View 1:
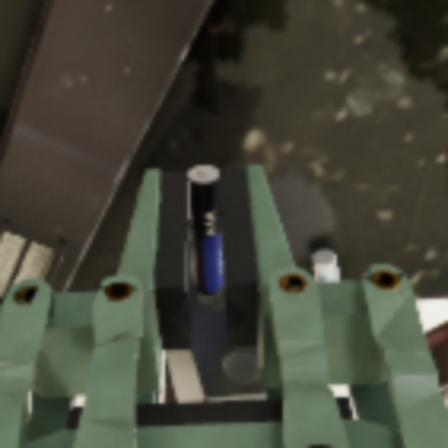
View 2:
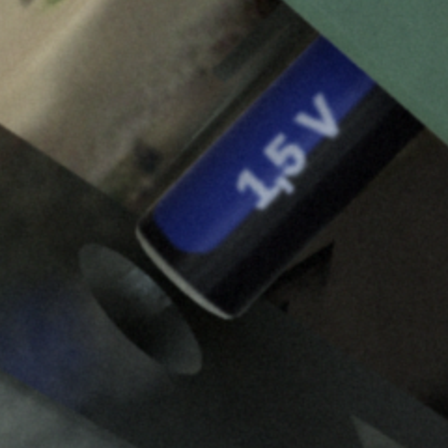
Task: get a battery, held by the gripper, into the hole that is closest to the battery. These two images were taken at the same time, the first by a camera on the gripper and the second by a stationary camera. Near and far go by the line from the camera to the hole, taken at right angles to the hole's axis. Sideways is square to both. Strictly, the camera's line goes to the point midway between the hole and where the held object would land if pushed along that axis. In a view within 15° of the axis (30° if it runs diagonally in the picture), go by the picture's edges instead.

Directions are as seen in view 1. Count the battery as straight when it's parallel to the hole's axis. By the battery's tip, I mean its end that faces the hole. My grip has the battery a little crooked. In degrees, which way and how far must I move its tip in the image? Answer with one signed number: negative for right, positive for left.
12°
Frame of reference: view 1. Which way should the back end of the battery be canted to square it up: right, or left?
It should be canted right.
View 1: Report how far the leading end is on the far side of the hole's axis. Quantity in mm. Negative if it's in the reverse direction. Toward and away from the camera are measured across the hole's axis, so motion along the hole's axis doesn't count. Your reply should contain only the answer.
+1.0
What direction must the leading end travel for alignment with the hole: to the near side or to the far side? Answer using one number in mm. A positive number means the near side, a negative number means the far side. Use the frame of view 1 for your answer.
+1.0
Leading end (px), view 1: [208, 287]
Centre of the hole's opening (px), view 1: [216, 297]
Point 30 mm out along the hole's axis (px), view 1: [234, 225]
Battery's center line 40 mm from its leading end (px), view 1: [204, 183]
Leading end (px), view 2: [179, 277]
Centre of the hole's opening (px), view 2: [141, 309]
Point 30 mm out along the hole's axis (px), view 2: [437, 47]
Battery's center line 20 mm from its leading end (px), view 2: [365, 87]
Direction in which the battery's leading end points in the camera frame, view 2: [-0.71, 0.70, 0.06]
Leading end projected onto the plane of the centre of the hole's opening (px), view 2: [154, 299]
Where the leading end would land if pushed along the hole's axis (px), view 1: [207, 293]
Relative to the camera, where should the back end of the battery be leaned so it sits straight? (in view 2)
Toward the camera
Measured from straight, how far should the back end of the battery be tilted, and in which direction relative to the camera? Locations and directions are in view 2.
11°, toward the camera
